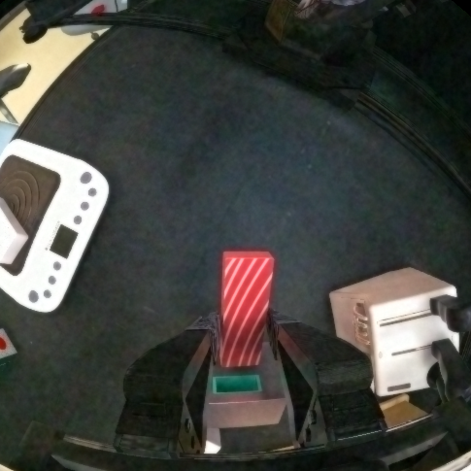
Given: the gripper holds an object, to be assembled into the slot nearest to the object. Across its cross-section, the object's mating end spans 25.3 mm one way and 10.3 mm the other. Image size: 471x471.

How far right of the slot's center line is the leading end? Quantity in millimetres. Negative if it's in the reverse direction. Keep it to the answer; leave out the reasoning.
+0.2
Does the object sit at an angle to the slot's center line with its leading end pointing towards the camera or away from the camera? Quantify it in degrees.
Towards, 4 degrees
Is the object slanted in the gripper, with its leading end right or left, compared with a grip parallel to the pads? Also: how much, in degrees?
Left, 5 degrees
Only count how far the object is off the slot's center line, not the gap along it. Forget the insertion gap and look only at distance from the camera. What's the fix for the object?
Move it toward the camera.
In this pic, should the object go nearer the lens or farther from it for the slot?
Nearer
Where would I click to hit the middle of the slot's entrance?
(236, 384)
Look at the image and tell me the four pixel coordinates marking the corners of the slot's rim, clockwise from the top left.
(215, 377), (256, 375), (258, 390), (216, 392)
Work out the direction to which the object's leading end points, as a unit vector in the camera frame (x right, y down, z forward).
[-0.04, 0.89, 0.46]
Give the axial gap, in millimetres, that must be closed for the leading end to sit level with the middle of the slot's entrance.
8.7 mm
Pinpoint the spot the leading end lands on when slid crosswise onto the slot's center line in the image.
(237, 376)
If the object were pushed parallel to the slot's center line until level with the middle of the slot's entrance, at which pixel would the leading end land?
(238, 369)
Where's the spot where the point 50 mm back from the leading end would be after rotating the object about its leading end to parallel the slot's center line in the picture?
(244, 300)
